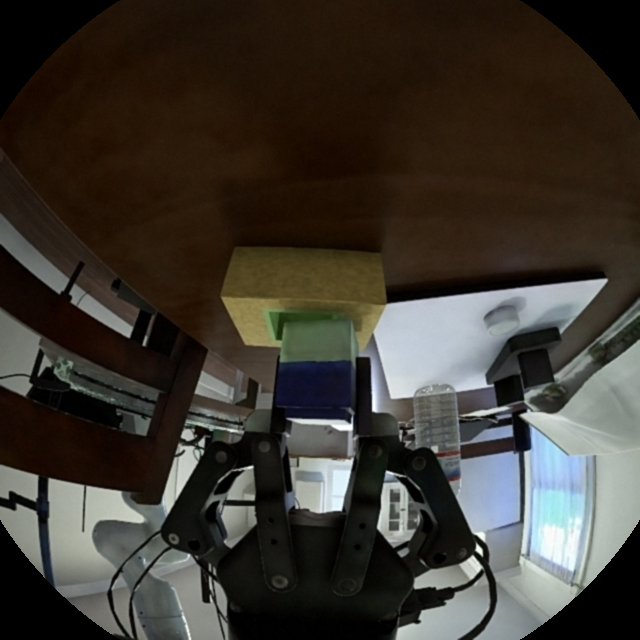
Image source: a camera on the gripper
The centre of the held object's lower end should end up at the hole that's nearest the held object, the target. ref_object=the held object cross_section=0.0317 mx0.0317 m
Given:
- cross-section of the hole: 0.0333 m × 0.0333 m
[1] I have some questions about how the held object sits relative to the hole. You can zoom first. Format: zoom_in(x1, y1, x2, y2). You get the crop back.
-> zoom_in(210, 250, 450, 490)
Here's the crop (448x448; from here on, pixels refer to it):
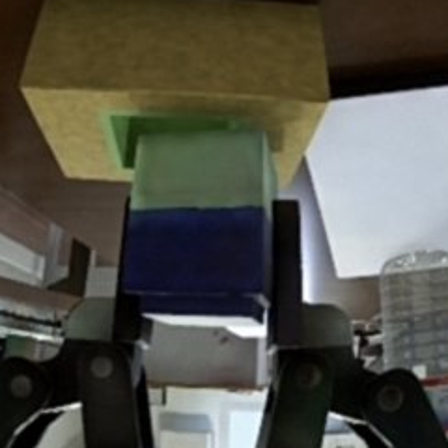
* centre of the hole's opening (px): (174, 147)
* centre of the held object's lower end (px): (213, 157)
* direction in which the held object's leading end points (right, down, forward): [0.05, -0.89, 0.46]
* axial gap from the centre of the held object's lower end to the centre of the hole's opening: 5 mm
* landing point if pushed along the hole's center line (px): (213, 141)
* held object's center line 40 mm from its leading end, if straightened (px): (208, 306)
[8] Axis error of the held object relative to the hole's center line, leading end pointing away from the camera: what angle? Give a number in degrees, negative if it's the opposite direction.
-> -1
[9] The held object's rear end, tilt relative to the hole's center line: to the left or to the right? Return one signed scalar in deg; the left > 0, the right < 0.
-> 1
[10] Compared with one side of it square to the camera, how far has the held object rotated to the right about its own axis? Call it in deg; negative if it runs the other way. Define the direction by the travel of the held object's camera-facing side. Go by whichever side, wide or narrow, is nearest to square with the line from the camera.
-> -14
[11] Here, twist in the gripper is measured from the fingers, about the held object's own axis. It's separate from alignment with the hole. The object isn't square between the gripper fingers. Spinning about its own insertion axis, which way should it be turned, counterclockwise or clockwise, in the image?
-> clockwise
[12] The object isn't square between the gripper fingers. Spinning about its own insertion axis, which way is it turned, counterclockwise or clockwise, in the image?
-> counterclockwise
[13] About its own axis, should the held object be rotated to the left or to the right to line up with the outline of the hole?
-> right
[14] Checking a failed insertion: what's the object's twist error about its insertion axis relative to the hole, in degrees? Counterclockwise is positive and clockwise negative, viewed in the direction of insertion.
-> 16°
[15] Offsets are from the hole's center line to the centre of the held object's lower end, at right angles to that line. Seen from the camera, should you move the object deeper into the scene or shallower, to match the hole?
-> Deeper
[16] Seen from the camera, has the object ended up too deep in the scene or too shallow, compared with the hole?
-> Too shallow
